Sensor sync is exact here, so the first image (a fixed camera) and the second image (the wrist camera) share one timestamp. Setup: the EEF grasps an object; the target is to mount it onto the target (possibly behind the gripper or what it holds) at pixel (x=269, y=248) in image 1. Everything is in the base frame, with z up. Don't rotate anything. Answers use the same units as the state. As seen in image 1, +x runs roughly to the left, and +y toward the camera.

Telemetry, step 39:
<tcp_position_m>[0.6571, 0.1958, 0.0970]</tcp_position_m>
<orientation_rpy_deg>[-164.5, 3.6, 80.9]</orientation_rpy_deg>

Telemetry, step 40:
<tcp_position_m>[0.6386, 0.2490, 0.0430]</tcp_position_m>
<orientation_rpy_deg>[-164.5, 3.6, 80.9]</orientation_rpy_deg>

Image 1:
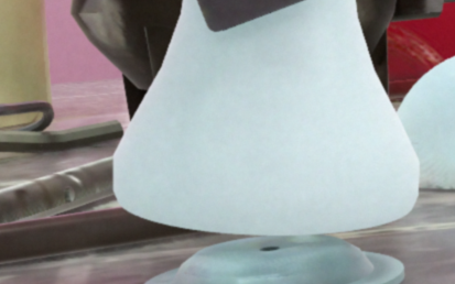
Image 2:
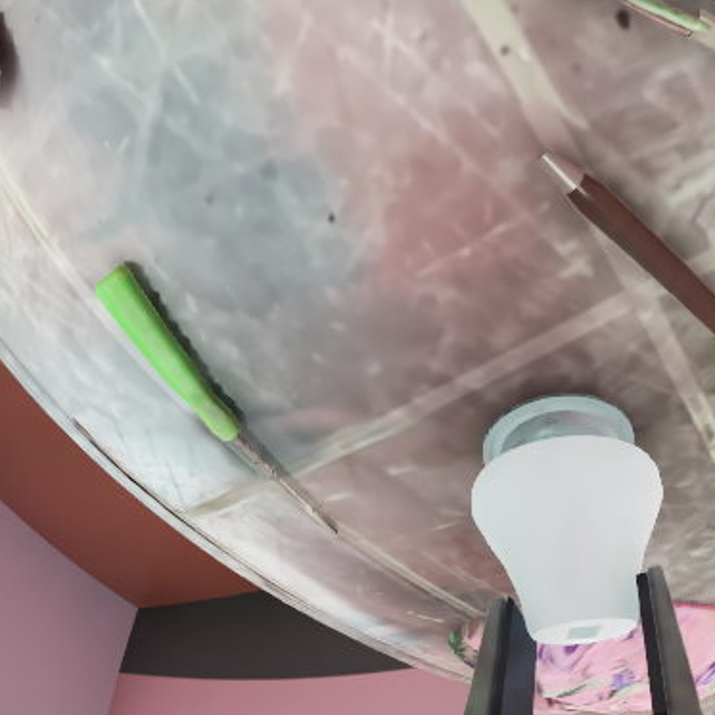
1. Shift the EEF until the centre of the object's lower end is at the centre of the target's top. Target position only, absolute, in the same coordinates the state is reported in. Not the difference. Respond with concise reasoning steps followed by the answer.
Now at [0.6386, 0.2490, 0.0430]
Move by [0.0000, 0.0000, -0.0099]
x: 0.6386 + 0.0000 = 0.6386
y: 0.2490 + 0.0000 = 0.2490
z: 0.0430 - 0.0099 = 0.0331
So: [0.6386, 0.2490, 0.0331]
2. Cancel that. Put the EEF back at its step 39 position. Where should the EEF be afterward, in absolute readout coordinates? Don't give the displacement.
[0.6571, 0.1958, 0.0970]
